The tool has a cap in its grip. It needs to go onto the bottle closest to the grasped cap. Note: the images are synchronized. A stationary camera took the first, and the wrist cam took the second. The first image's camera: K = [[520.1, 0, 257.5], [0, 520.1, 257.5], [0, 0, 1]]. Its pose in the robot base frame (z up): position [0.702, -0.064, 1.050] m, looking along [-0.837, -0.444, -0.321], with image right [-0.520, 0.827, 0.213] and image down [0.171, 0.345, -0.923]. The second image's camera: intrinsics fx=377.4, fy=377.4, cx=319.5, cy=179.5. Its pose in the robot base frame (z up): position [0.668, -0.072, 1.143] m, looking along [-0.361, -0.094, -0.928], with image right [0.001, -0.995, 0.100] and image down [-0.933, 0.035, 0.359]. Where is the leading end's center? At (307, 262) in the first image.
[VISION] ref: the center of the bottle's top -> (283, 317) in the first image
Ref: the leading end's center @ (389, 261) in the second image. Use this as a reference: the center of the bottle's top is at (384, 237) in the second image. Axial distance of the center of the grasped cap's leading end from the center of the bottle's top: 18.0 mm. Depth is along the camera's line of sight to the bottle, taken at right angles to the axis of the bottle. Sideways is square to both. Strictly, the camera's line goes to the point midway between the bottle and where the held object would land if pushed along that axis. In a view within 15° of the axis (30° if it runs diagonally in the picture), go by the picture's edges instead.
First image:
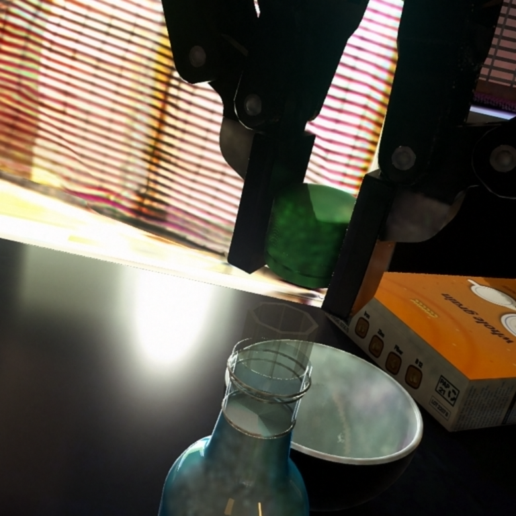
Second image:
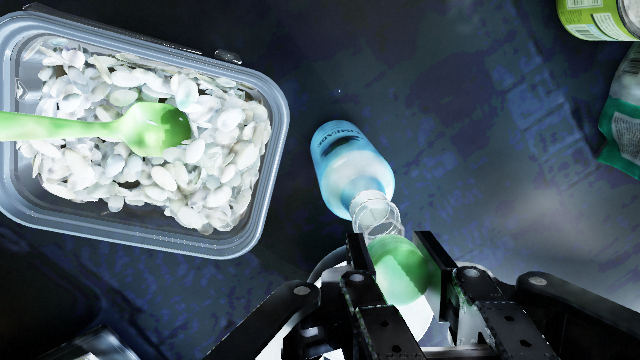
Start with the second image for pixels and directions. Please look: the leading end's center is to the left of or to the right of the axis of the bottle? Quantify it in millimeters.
3 mm left

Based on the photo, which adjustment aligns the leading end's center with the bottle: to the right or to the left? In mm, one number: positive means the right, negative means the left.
3

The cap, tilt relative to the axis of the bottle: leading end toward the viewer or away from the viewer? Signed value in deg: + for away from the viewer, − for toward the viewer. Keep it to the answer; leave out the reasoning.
13

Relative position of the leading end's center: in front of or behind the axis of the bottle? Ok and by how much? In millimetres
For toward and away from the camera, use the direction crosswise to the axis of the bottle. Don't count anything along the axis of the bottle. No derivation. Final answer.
0 mm
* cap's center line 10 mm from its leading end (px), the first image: (315, 230)
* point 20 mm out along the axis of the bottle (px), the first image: (299, 253)
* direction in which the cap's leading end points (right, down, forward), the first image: [-0.16, 0.84, 0.53]
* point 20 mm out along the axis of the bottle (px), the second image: (396, 261)
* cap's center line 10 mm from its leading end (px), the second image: (394, 270)
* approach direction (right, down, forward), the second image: [-0.10, -0.36, 0.93]
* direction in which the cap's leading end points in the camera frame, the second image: [-0.02, -0.15, 0.99]
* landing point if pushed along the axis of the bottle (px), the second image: (379, 240)
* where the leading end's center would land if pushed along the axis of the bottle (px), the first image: (292, 319)

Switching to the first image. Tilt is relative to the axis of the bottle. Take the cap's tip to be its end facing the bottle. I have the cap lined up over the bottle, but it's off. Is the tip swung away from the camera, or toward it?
Away from the camera.

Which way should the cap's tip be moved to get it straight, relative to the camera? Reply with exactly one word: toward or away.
toward

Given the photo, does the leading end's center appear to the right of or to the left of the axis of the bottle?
right

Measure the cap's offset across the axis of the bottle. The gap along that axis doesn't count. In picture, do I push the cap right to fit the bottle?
No
